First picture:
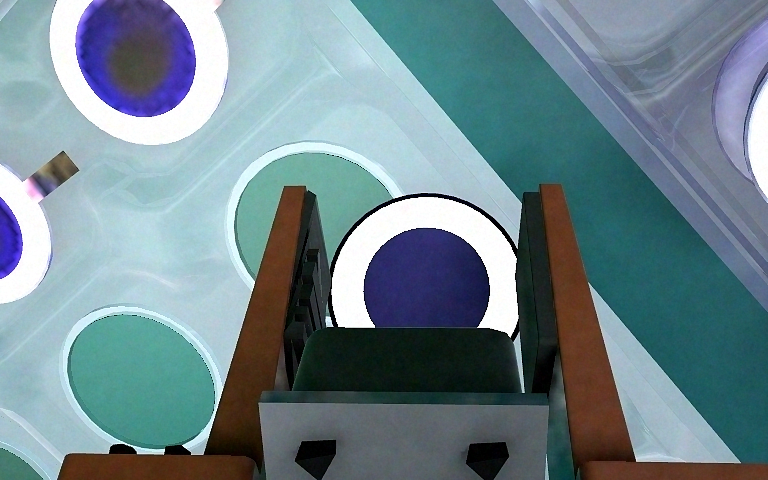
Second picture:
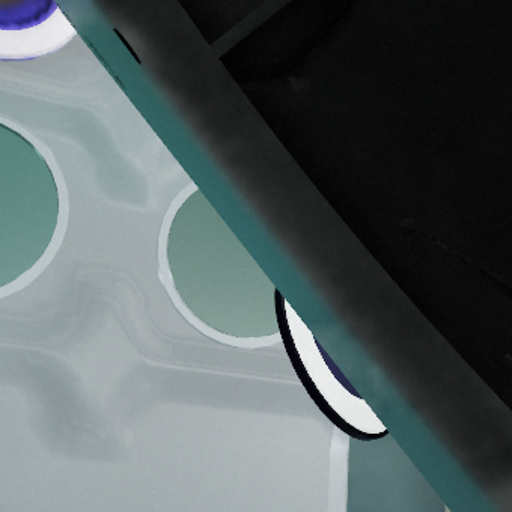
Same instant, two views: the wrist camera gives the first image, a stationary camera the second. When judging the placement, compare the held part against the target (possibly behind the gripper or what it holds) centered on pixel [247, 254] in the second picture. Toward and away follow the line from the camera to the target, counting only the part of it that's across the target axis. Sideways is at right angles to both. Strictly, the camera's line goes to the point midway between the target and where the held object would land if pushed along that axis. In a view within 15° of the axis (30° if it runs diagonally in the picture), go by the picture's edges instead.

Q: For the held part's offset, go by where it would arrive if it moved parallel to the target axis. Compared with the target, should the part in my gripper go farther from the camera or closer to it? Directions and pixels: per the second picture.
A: It should go closer to the camera.
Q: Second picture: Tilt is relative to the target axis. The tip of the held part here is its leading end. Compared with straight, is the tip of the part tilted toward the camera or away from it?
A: The tip is tilted 34° toward the camera.
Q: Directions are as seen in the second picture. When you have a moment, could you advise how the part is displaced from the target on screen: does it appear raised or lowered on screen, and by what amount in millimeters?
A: Lowered, 27.3 mm
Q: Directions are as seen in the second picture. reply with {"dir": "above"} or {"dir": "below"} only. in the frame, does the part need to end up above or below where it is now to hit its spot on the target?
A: {"dir": "above"}
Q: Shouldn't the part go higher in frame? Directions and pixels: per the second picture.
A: Yes
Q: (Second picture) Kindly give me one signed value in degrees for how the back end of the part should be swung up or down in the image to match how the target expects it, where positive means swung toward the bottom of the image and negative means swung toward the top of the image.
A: +9°
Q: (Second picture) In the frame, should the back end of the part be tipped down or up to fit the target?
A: down
